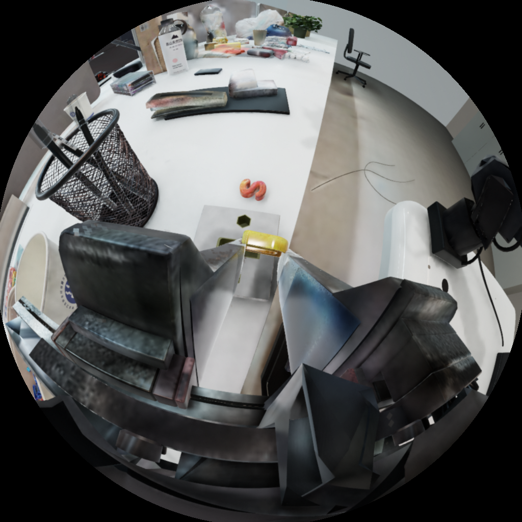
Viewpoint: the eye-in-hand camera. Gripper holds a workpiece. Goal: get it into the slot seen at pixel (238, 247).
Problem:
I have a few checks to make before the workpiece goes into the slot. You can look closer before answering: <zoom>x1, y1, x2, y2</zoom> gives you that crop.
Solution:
<zoom>180, 170, 350, 340</zoom>
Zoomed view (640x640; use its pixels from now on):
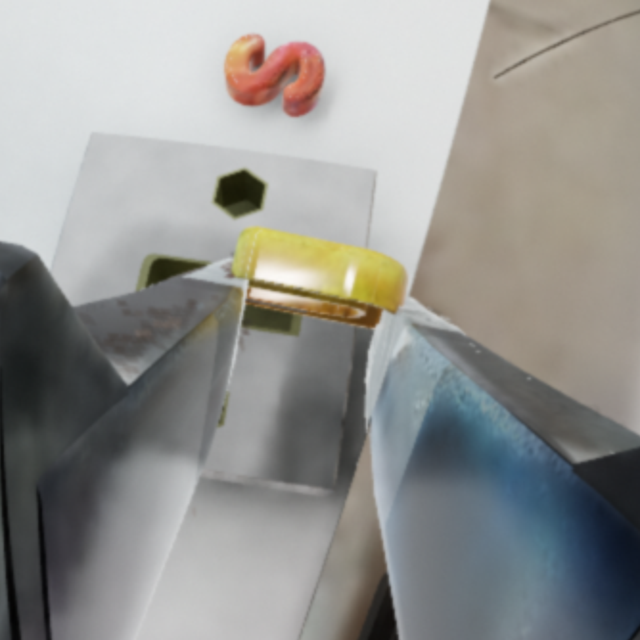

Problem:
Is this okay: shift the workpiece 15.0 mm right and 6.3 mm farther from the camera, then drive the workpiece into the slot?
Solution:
No. That move goes the wrong way. Tilt the workpiece's top 3° left and 9° farther from the camera, pivoting on its lower end. Shift the workpiece 15.0 mm left and 6.3 mm farther from the camera. Then guide it straight in.

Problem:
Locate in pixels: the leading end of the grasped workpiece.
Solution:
(310, 293)

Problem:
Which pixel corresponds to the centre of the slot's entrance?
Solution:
(219, 293)

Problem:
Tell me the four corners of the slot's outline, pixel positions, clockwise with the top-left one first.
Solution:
(152, 256), (298, 278), (290, 332), (140, 308)

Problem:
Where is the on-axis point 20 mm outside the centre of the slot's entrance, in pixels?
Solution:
(210, 250)

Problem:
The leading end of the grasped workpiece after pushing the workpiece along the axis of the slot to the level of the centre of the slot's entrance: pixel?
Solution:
(304, 323)
